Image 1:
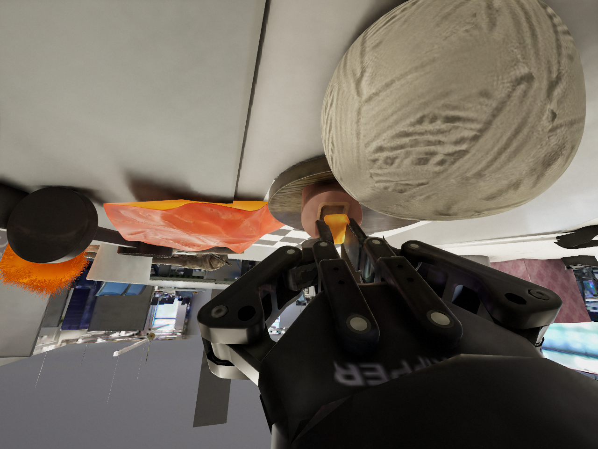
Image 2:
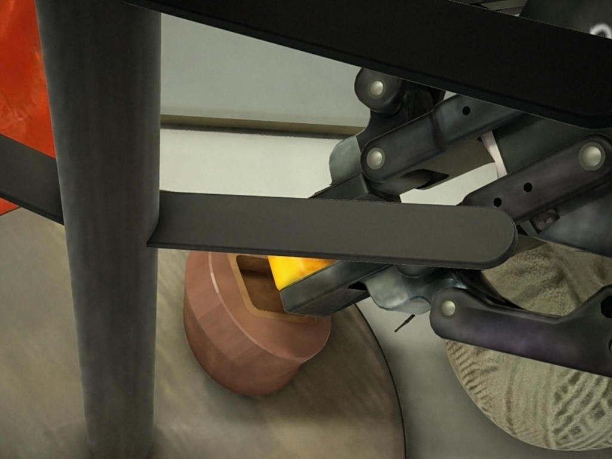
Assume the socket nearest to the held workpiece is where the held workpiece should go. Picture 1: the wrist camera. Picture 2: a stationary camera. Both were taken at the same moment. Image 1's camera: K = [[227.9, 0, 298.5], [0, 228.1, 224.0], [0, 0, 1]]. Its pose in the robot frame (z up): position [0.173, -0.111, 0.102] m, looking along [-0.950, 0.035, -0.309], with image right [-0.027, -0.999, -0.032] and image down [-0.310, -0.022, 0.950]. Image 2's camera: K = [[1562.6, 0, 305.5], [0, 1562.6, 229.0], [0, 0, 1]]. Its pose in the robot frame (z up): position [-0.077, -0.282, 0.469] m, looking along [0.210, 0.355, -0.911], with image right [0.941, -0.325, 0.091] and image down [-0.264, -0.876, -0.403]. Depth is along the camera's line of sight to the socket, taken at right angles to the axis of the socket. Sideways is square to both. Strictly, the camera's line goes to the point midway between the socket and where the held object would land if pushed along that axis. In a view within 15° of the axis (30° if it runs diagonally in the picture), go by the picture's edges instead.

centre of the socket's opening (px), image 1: (331, 218)
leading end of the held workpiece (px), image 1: (333, 224)
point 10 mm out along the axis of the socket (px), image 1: (332, 225)
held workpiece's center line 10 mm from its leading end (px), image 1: (335, 233)
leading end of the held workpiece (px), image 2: (295, 273)
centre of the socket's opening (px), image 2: (272, 286)
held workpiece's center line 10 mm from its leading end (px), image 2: (317, 259)
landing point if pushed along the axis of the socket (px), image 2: (274, 287)
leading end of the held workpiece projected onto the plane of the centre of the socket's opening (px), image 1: (332, 218)

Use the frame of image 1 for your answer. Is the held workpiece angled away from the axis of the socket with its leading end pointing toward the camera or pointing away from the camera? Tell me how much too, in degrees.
5° toward

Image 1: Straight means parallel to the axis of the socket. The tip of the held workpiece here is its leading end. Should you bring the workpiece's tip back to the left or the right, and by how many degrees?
The right, 4°

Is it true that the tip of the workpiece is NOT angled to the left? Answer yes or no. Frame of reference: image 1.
no

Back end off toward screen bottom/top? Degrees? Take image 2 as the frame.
Toward screen bottom, 3°

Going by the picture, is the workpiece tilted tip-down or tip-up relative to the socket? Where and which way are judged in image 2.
tip-up
